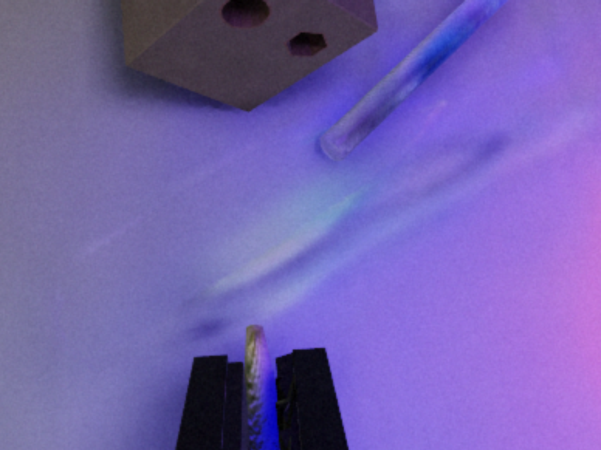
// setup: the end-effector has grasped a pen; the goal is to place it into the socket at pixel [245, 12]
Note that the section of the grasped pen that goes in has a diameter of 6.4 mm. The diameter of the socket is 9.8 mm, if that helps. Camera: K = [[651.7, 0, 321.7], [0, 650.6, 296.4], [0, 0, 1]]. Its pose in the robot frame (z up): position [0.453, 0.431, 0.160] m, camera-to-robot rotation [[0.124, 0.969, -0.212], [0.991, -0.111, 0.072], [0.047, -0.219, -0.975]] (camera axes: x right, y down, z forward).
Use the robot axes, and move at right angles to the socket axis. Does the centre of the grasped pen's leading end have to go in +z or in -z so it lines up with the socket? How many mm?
5 mm +z

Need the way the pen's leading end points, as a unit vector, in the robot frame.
[-0.84, 0.02, 0.54]

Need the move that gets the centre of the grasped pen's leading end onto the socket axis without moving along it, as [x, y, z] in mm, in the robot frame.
[0.0, 5.1, 4.8]

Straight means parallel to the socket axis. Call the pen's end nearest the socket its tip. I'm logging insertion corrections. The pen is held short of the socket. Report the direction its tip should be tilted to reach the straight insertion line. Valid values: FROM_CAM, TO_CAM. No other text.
FROM_CAM

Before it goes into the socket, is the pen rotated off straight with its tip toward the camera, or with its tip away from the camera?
It's rotated with its tip toward the camera.

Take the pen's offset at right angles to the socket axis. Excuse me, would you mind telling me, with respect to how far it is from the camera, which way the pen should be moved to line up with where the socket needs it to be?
Nearer the camera

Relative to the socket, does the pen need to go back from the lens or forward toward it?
Forward toward the lens, 5 mm.
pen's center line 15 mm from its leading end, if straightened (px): x=262, y=403
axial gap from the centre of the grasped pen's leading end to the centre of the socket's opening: 64 mm
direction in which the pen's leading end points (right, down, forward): [-0.06, -0.94, -0.35]
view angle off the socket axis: 54°
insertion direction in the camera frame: [-0.12, -0.97, 0.21]
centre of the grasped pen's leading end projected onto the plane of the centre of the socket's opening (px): x=223, y=29
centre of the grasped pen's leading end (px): x=254, y=324
